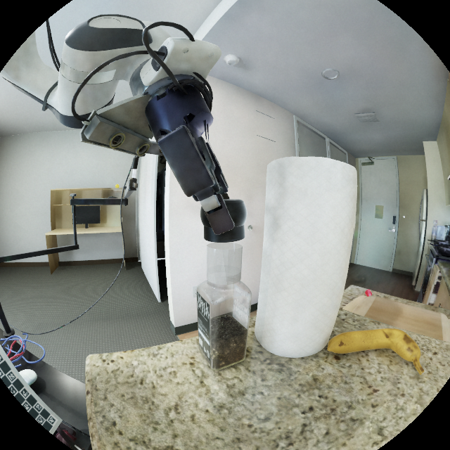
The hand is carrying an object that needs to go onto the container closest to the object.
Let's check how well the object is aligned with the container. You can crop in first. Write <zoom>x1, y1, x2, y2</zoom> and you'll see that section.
<zoom>170, 180, 270, 280</zoom>
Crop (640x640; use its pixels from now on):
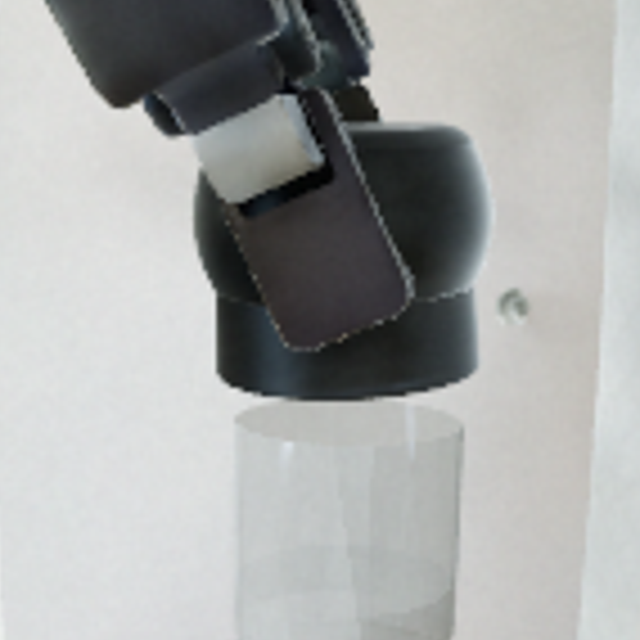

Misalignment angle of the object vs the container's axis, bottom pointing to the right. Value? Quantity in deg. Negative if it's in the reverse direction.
3

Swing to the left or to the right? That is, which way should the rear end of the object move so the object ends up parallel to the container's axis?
Right

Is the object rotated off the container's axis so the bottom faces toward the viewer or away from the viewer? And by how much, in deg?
Away, 4°

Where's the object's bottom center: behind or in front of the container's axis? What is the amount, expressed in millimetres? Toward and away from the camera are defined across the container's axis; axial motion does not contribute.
Hard to tell from this view: somewhere between 8 mm in front and 9 mm behind. I'd look again from closer, or from another side.

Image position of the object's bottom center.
(348, 367)

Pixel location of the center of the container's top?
(348, 419)

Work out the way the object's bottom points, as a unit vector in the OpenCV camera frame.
[0.04, 0.98, 0.17]

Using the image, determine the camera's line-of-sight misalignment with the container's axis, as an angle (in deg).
78°

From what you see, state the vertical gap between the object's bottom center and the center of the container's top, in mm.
10 mm

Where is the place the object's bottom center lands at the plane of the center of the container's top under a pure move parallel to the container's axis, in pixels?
(347, 420)

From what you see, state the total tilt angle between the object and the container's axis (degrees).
6°
